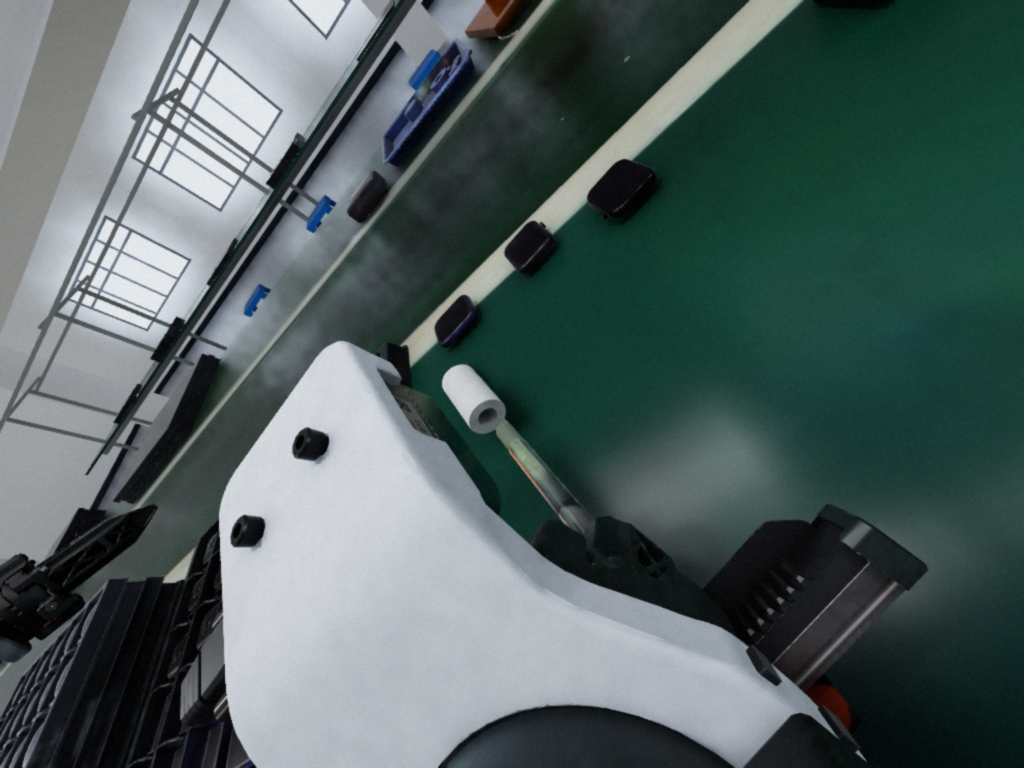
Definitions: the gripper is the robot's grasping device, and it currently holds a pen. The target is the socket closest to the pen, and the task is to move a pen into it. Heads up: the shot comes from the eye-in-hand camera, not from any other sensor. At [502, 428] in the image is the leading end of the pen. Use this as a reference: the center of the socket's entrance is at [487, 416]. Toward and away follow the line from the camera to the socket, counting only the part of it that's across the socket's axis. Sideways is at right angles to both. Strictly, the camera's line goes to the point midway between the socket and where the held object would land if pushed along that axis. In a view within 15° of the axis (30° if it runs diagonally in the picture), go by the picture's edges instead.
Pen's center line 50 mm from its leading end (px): [550, 487]
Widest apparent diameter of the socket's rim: 21 px
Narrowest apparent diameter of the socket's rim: 15 px
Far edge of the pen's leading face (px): [506, 433]
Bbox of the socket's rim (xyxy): [478, 408, 497, 425]
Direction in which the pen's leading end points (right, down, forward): [-0.47, -0.47, 0.75]
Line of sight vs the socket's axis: 42°
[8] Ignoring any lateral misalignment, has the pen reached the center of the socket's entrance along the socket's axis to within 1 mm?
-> No
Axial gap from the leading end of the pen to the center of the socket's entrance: 20 mm
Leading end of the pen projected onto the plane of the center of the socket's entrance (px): [488, 410]
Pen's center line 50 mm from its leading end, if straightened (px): [550, 487]
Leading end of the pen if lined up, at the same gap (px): [502, 435]
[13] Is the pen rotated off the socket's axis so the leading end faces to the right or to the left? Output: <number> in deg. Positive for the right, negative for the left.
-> 0
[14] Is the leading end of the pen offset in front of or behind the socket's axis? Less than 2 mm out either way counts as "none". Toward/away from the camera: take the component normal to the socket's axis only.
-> In front
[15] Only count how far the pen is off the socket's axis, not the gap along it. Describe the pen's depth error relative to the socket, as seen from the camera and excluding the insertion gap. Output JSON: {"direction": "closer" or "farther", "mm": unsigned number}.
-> {"direction": "closer", "mm": 4}
